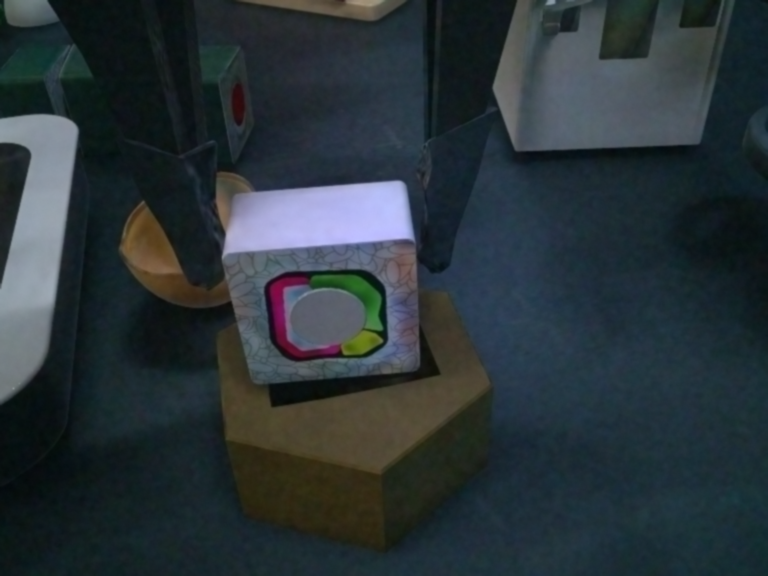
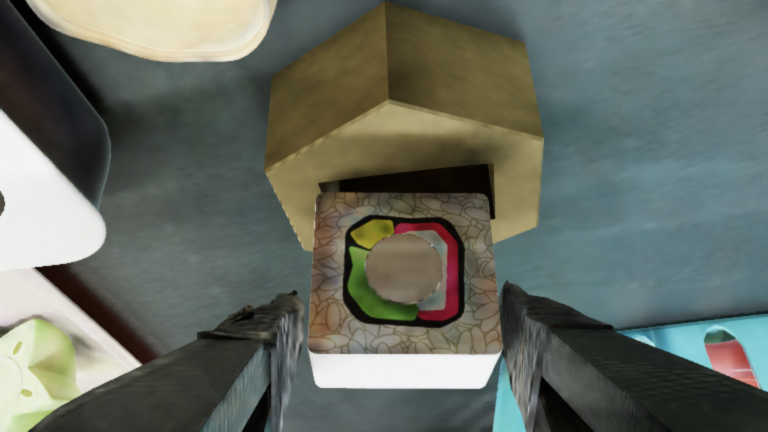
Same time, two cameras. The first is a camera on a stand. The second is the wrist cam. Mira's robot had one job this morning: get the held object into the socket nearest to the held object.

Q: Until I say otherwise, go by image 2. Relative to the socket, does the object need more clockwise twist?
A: No.

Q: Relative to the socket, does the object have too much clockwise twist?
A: Yes.

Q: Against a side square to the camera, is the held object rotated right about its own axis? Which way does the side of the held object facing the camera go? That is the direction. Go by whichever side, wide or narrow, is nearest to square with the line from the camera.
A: yes

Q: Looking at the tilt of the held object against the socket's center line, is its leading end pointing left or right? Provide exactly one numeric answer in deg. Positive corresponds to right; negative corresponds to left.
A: +1

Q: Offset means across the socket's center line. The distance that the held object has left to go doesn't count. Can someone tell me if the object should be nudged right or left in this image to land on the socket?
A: It should be nudged right.

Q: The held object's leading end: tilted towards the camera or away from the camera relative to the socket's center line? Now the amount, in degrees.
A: 2° towards

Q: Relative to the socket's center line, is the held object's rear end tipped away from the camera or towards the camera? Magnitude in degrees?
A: 2° away

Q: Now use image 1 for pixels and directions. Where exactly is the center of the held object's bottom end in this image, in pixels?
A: [335, 344]

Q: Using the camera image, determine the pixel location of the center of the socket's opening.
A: [347, 356]

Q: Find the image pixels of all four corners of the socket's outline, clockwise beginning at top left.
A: [260, 339], [414, 311], [441, 376], [271, 409]

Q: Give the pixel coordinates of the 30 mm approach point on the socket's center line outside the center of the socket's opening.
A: [338, 252]

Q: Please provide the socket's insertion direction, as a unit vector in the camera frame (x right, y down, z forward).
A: [0.03, 0.78, 0.62]

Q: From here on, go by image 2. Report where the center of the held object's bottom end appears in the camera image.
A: [400, 217]

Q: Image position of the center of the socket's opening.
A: [410, 201]

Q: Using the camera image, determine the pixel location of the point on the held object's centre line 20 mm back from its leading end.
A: [401, 298]

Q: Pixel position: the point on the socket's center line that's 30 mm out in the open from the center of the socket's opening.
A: [417, 321]

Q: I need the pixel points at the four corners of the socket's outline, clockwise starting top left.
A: [317, 181], [493, 161], [495, 220], [339, 236]

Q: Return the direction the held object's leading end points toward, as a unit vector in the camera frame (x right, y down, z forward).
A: [0.00, -0.86, 0.52]

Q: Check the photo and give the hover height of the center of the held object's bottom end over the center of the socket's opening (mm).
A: 4.3

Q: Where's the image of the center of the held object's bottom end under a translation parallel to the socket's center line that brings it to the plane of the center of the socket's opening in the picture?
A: [399, 202]

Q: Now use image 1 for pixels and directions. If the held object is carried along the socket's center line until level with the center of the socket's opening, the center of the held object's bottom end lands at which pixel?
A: [337, 357]

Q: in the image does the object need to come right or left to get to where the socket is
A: right

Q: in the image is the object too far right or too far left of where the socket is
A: too far left
